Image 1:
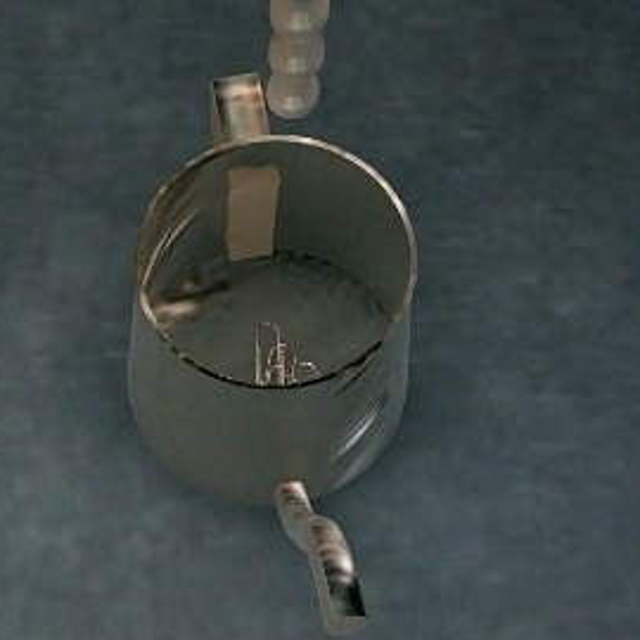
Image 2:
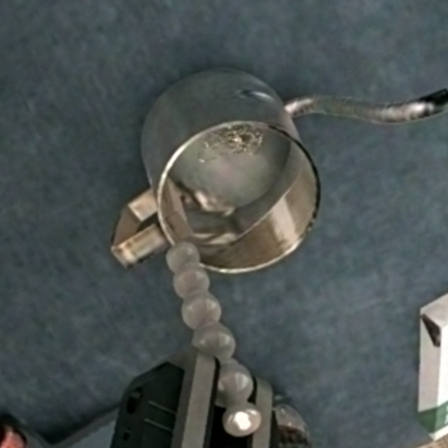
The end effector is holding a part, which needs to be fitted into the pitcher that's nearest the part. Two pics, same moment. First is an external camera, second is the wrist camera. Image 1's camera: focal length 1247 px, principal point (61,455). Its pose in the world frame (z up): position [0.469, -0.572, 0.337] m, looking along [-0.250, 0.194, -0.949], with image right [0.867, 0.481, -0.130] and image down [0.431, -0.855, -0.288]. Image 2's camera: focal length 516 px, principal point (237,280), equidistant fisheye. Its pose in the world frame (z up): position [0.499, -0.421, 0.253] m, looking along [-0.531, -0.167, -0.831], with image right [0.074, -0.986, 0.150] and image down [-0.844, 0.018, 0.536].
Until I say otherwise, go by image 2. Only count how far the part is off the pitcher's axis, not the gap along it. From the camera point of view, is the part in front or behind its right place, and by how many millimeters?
Behind, 2 mm

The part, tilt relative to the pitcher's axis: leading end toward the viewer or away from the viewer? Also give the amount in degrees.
away, 1°

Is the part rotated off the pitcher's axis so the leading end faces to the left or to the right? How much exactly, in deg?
left, 6°

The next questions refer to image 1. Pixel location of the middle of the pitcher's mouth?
(273,258)

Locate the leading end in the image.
(292,96)

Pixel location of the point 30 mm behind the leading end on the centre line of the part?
(299,23)

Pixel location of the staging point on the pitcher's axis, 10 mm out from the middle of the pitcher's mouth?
(274,238)

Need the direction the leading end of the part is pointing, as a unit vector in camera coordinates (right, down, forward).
[0.14, 0.18, 0.97]

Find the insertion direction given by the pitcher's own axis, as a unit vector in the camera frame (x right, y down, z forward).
[0.13, 0.29, 0.95]

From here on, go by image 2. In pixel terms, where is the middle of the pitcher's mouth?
(240,201)

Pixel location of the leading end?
(182,255)

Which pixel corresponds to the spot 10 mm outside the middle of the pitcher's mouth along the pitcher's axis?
(244,212)

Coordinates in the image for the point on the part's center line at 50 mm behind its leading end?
(214,343)

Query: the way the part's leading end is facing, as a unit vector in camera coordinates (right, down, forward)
[-0.25, -0.49, 0.83]

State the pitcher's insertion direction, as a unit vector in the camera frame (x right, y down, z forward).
[-0.15, -0.54, 0.83]

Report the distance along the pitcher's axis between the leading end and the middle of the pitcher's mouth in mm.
27 mm

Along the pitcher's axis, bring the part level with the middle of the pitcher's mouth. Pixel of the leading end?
(178,220)

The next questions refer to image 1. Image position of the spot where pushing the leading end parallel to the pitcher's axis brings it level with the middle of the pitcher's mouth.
(287,161)
